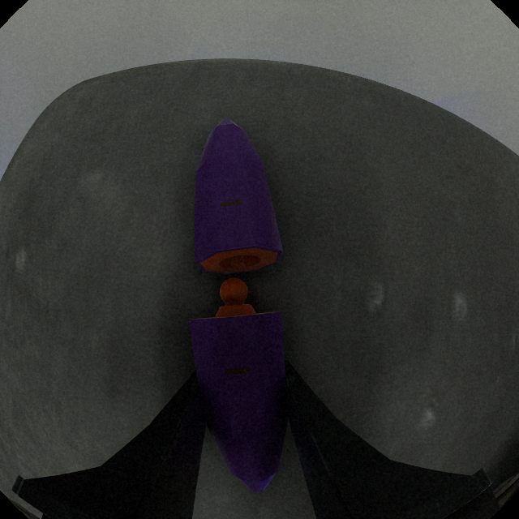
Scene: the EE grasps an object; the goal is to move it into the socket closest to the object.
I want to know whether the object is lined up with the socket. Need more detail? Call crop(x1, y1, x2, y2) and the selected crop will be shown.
crop(160, 230, 330, 400)
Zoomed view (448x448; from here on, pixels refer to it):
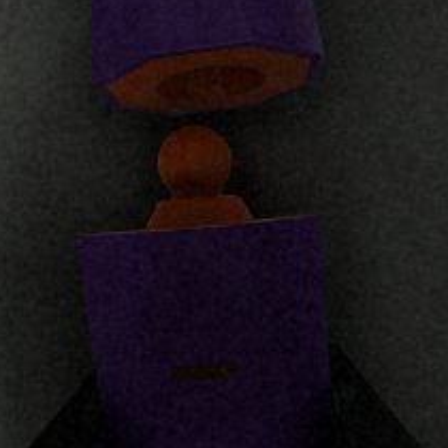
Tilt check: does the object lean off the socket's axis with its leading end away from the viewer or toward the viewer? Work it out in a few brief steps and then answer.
If it were straight, the object would be seen about 78° from end-on
It's seen about 82° from end-on
Its back end leans 82 - 78 = 4° away from the viewer, so its leading end points toward the viewer
Answer: toward
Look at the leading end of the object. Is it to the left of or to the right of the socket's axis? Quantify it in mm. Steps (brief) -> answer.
Leading end at (191,126), socket at (210,84)
Gap along the axis ≈ 6.2 mm
Pushed straight in, it lands at (187,86)
Its miss has a component of 23.7 px to the left
Scale that way ≈ 6.51 px/mm
Offset = 23.7 / 6.51 = 3.6 mm
Answer: left, 3.6 mm
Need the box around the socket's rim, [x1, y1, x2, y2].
[156, 66, 263, 99]
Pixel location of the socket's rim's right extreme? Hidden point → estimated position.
(264,77)
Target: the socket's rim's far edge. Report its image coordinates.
(211,98)
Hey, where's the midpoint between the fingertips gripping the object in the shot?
(220,373)
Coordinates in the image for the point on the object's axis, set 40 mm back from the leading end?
(217,389)
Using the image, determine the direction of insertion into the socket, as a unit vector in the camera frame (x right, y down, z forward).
[-0.13, -0.95, 0.28]
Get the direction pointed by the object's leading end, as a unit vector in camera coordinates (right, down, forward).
[-0.10, -0.97, 0.21]
